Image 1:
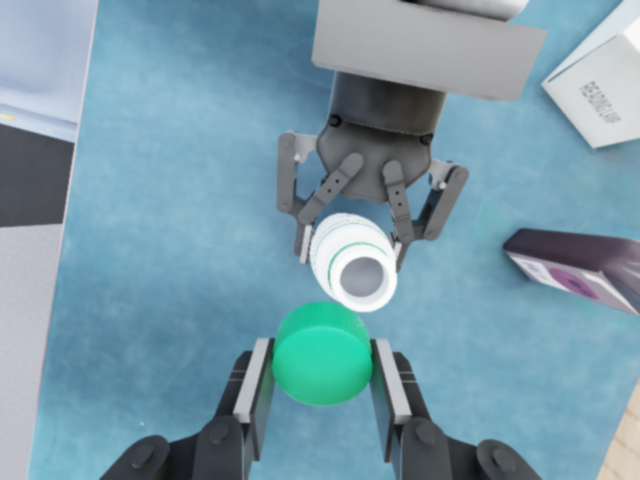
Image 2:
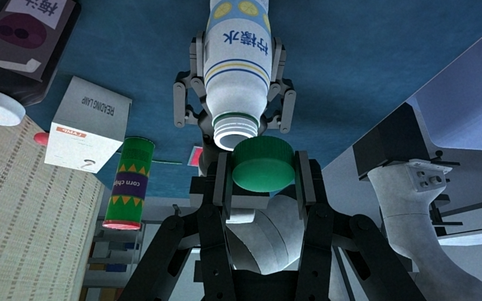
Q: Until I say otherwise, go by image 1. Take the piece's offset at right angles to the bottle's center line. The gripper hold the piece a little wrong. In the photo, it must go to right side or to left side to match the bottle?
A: Right side
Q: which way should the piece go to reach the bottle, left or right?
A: right
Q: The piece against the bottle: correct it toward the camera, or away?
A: toward the camera
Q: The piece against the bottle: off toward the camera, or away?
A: away
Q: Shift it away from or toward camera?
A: Toward
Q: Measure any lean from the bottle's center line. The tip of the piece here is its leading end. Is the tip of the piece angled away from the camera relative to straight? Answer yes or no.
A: no
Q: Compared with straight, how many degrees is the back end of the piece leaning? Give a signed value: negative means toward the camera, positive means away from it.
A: +13°
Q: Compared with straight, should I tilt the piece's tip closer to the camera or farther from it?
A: Farther from the camera.
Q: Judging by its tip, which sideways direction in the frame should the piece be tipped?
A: Left
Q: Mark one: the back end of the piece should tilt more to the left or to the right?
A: right
